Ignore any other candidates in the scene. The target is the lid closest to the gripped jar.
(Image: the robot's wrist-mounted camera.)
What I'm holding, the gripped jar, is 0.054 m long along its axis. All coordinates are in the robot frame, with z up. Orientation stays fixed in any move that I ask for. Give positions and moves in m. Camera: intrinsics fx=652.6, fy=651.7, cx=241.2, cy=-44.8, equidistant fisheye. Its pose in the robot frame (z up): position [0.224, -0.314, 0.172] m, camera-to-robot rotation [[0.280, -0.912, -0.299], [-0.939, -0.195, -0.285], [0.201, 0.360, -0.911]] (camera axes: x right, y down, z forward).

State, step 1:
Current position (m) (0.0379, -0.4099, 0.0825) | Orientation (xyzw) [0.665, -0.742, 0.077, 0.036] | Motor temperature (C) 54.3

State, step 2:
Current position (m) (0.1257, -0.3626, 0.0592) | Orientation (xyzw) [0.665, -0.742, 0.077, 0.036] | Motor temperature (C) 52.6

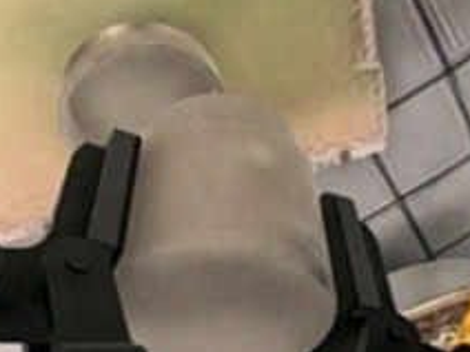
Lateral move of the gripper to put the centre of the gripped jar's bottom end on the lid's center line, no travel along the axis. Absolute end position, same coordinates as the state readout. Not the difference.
(0.1253, -0.3437, 0.0592)

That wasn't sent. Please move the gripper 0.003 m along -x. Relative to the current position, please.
(-0.0030, 0.0000, 0.0000)
